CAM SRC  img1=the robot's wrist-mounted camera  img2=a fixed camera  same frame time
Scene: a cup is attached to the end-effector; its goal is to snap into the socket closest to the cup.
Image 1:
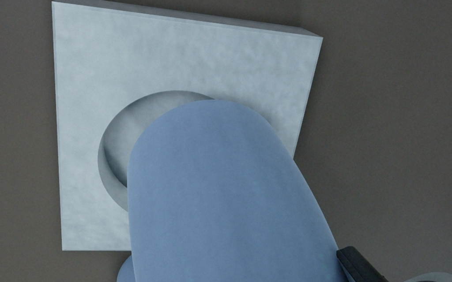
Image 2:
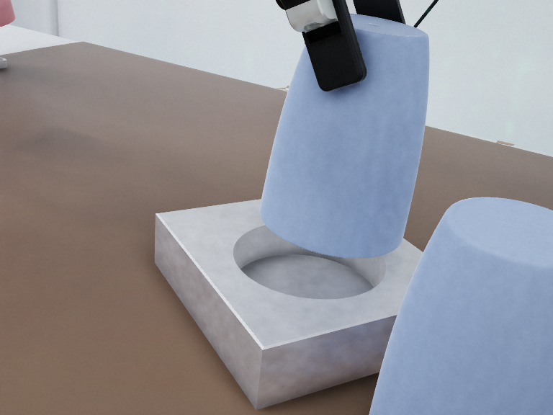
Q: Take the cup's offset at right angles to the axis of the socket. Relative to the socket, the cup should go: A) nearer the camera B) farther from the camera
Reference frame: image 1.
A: B

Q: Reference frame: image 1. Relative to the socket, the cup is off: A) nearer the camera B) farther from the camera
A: A

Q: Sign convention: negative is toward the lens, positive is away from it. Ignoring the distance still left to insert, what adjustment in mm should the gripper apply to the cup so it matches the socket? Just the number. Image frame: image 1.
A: 1.1

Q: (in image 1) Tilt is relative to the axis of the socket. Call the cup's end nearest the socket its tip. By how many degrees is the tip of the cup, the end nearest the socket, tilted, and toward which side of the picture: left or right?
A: 3° to the left

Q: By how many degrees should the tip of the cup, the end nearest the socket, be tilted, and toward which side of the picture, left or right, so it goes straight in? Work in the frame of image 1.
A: 3° to the right

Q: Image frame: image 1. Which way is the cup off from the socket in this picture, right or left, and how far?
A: Right, 14.8 mm

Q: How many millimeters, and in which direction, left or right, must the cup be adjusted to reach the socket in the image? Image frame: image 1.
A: 14.8 mm, left

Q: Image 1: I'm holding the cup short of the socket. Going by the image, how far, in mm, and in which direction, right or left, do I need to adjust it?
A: 14.8 mm, left

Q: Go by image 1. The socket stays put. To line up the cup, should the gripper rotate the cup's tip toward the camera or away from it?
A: Rotate the tip 2° away from the camera.

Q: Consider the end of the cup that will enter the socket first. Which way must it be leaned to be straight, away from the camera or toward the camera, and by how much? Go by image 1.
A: Away from the camera, 2°

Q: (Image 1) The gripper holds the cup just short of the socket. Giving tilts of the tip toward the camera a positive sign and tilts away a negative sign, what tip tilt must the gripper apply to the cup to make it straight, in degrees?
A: -2°
